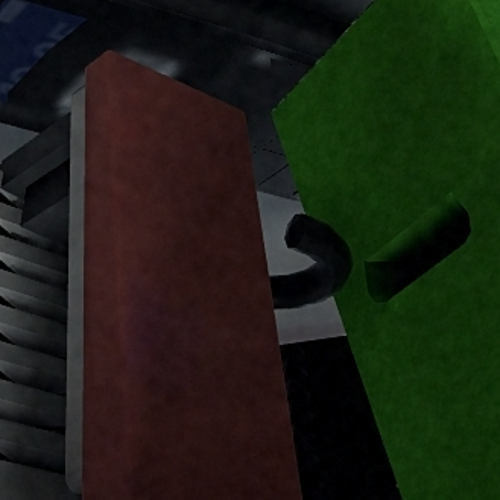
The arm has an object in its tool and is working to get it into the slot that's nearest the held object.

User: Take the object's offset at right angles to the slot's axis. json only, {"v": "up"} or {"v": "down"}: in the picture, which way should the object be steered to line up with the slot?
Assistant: {"v": "up"}
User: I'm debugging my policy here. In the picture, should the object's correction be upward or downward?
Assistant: Upward
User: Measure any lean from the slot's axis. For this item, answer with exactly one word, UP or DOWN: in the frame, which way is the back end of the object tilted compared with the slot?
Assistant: UP
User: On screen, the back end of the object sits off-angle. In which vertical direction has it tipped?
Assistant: Up
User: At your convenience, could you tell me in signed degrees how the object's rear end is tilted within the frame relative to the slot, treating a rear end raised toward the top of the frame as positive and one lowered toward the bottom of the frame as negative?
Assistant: +22°
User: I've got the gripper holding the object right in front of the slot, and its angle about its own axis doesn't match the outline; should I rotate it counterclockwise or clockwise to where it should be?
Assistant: Rotate it 4° counterclockwise.
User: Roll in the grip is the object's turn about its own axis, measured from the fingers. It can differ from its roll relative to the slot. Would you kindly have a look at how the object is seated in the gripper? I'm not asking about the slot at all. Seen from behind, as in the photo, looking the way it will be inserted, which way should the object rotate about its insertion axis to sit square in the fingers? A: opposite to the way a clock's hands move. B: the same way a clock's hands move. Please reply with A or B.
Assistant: A
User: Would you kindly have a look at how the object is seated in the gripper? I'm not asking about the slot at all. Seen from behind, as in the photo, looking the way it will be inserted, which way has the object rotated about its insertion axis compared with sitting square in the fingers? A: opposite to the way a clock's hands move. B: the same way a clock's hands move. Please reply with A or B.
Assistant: B
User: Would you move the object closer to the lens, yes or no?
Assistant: Yes
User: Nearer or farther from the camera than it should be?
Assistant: farther
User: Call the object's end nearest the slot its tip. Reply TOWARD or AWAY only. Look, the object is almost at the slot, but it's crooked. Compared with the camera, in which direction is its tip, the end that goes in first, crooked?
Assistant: AWAY
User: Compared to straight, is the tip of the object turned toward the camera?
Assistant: No
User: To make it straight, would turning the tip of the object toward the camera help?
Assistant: Yes
